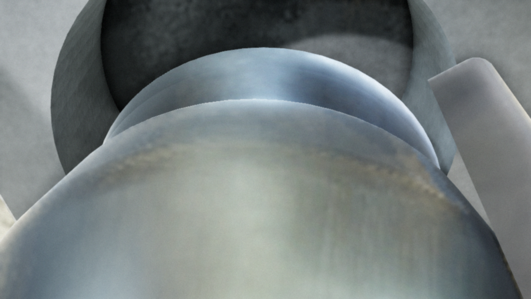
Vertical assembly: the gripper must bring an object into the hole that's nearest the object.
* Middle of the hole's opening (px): (257,139)
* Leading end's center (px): (266,210)
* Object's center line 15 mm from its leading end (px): (261,288)
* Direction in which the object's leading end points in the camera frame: [0.05, -0.49, 0.87]
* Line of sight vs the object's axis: 36°
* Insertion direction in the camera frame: [-0.01, -0.51, 0.86]
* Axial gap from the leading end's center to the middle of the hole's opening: 2.6 mm
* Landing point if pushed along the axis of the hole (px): (266,199)
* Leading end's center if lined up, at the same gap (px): (257,149)

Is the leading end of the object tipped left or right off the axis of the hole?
Right

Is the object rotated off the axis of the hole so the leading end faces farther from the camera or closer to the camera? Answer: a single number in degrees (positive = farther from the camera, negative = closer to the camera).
1

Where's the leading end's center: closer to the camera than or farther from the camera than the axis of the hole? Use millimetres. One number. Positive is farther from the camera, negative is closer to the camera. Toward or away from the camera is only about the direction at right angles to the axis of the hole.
9.8

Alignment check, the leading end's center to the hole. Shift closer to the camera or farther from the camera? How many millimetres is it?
Closer, 9.8 mm
